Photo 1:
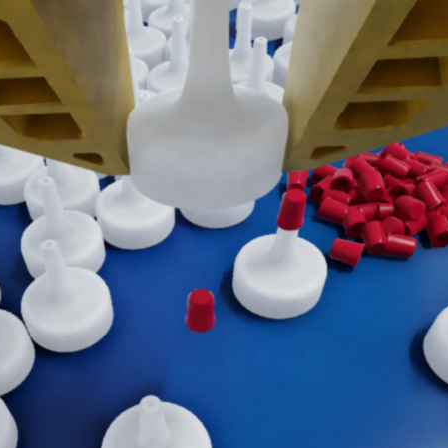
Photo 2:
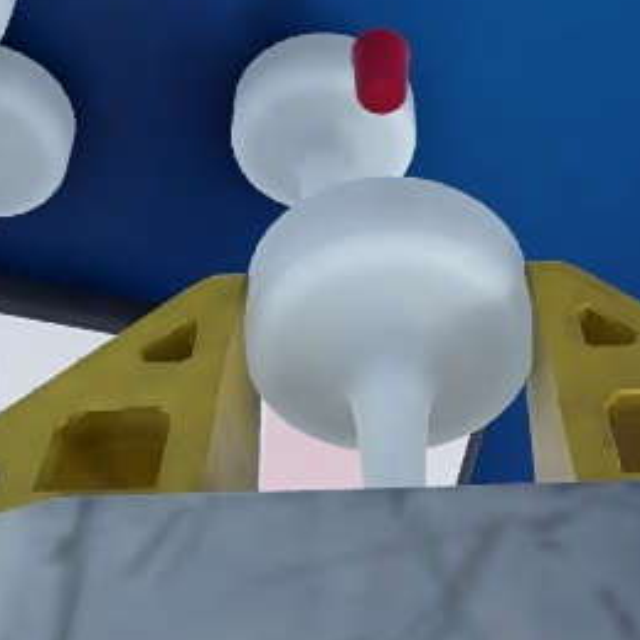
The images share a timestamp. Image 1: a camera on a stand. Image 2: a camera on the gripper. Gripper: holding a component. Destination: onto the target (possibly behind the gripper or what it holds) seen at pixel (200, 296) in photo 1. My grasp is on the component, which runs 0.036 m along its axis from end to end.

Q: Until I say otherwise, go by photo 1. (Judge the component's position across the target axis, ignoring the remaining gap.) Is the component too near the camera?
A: No

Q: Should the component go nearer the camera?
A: Yes

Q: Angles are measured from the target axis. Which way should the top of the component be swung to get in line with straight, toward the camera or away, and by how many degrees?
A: Toward the camera, 7.7°

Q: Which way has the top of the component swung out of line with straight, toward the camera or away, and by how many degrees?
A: Away from the camera, 7.7°

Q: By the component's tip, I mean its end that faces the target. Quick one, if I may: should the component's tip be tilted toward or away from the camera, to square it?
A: Away
